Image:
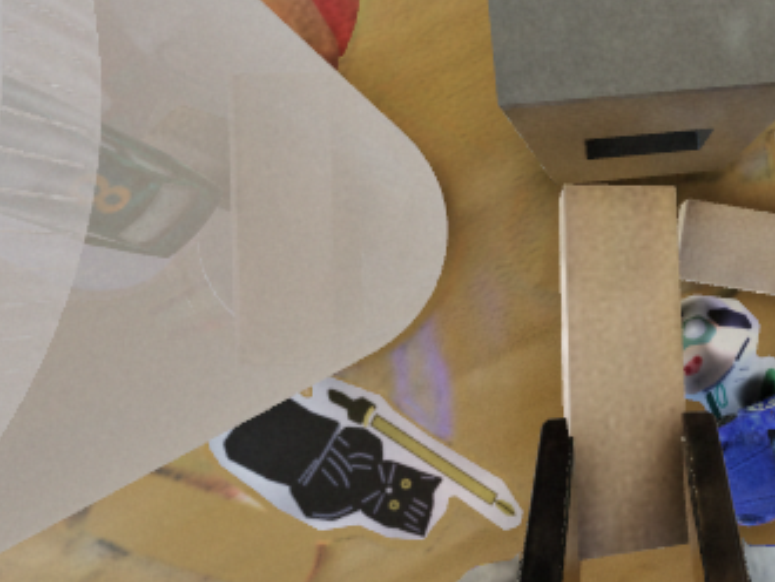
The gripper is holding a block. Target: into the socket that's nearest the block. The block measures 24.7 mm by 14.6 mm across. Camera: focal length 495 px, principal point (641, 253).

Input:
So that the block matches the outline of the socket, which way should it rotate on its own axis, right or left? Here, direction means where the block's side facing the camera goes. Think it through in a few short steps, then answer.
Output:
Across its leading end, its midline runs from (560, 191) to (667, 192)
Matched to the socket, that would run from (561, 193) to (669, 190)
So it's rolled about 10° right
So: left

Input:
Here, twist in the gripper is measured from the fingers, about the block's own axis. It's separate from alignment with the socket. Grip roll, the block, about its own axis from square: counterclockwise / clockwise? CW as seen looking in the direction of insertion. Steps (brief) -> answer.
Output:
Across its leading end, its midline runs from (560, 191) to (667, 192)
Square in the fingers, that would run from (561, 193) to (669, 190)
So it's rolled about 12° clockwise
So: clockwise

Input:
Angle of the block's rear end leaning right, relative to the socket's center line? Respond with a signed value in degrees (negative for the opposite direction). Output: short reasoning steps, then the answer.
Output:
Leading end at (615, 192)
50 mm back along its center line: (622, 415)
If it were straight, that would be at (637, 411)
The difference has a component of 15.0 px left
At about 4.49 px/mm, that's 15.0 / 4.49 = 3.3 mm
Its rear end leans asin(3.3 / 50) = 4° that way, so its leading end points right
So: -4

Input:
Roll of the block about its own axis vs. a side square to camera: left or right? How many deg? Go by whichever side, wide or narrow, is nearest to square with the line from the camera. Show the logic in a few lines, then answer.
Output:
Across its leading end, its midline runs from (560, 191) to (667, 192)
Square to the camera, that would run from (561, 193) to (669, 190)
So it's rolled about 10° right
So: 10° right

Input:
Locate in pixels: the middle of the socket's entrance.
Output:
(645, 145)

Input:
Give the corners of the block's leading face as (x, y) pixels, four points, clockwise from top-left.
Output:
(563, 183), (676, 185), (659, 199), (558, 197)

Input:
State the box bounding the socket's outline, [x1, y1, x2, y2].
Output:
[581, 128, 715, 159]

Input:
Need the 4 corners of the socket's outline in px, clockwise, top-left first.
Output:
(581, 139), (715, 128), (699, 149), (586, 159)

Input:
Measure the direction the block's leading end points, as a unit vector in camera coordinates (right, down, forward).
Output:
[-0.04, -1.00, 0.09]

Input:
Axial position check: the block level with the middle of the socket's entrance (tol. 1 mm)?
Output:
no

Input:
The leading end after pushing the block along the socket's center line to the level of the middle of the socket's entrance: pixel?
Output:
(610, 139)

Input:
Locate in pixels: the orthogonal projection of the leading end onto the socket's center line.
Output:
(651, 193)
